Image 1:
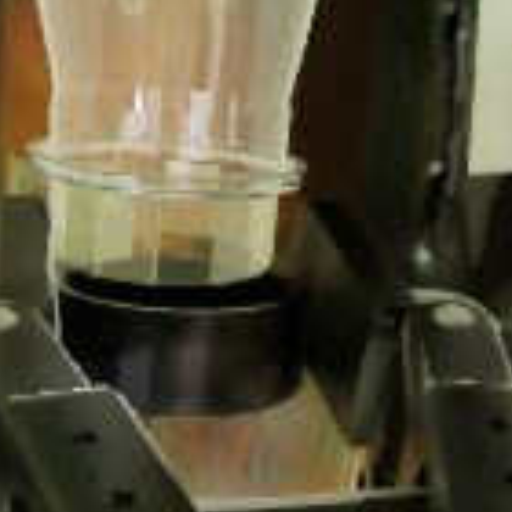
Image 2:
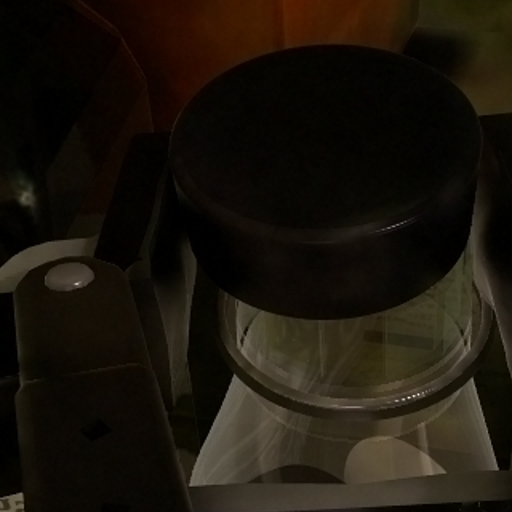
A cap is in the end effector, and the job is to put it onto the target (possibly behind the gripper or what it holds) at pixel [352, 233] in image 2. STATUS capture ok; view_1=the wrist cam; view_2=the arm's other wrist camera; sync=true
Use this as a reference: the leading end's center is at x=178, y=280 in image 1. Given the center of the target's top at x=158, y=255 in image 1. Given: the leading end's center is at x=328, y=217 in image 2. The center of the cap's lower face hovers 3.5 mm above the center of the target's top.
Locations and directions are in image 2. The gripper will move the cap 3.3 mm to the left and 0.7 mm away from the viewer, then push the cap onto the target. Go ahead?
Not yet. That move goes the wrong way. Swing the cap's rear end 2° to the right and 3° away from the viewer, pivoting on its leading end. Shift the cap 3.3 mm to the right and 0.7 mm away from the viewer. Then slide it straight on.
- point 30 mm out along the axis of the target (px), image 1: x=139, y=441
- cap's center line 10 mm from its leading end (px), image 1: x=175, y=345
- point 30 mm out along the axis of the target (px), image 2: x=352, y=43
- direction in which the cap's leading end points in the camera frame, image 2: [0.09, 0.74, 0.67]
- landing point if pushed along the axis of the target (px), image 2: x=329, y=236
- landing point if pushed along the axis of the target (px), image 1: x=181, y=257
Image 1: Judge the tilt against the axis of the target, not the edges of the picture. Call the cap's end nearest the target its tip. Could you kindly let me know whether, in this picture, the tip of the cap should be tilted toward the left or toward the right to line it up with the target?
The tip should be tilted toward the right.
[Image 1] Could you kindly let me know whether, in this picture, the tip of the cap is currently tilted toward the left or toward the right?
The tip is tilted toward the left.
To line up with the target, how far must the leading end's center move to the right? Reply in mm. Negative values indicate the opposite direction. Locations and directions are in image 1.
-3.4
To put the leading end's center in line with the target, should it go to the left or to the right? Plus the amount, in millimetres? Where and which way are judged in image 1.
3.4 mm left
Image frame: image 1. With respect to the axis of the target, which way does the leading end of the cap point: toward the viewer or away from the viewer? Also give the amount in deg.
3° away
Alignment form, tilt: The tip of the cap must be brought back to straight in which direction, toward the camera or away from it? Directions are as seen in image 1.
The tip must be brought back 3° toward the camera.
